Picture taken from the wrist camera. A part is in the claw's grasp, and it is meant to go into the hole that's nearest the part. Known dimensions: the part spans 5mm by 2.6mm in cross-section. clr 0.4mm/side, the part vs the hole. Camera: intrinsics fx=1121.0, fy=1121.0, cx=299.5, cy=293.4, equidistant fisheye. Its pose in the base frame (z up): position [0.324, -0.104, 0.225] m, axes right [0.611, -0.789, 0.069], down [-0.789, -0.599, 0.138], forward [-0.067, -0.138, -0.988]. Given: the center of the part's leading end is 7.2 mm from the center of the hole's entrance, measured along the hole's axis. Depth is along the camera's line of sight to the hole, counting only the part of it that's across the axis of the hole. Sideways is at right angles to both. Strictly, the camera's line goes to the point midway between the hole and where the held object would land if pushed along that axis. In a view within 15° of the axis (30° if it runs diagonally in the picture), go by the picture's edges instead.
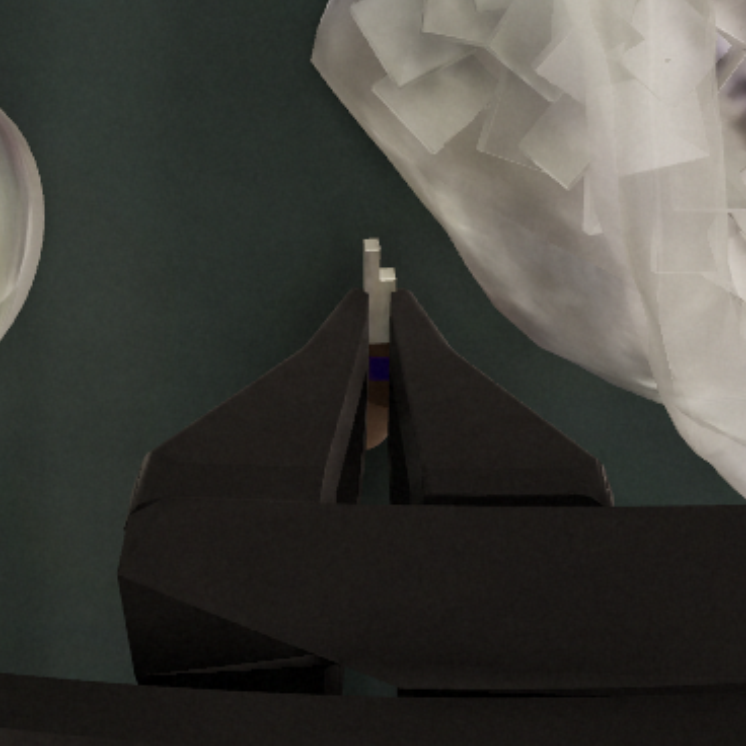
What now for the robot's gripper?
Swing the part's tail end 21° right and 22° towards the camera, pivoting on its leading end. Roll it 3° clockwise, as seen from its tail end. Move the part 4.0 mm right and 1.2 mm towards the camera. Then push it straight in.

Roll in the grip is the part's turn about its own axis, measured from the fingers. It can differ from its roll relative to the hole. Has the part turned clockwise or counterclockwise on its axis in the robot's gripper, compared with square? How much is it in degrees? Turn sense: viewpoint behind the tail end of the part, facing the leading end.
Counterclockwise, 6°

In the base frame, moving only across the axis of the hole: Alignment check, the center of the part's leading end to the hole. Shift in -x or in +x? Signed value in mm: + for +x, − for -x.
-0.5

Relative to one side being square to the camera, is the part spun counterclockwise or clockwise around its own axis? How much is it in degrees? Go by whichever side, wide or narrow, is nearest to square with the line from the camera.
Counterclockwise, 6°

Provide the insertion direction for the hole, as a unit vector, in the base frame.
[-0.40, -0.25, -0.88]

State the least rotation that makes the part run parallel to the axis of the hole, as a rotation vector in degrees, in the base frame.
[22, -19, -4]
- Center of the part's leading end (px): (379, 339)
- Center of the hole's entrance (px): (388, 369)
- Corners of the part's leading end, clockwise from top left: (363, 334), (393, 333), (394, 343), (364, 345)
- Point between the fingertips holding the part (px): (379, 319)
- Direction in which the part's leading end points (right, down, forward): [0.04, 0.75, 0.66]
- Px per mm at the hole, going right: 5.7
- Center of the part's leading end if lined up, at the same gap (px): (396, 357)
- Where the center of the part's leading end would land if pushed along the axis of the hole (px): (372, 351)
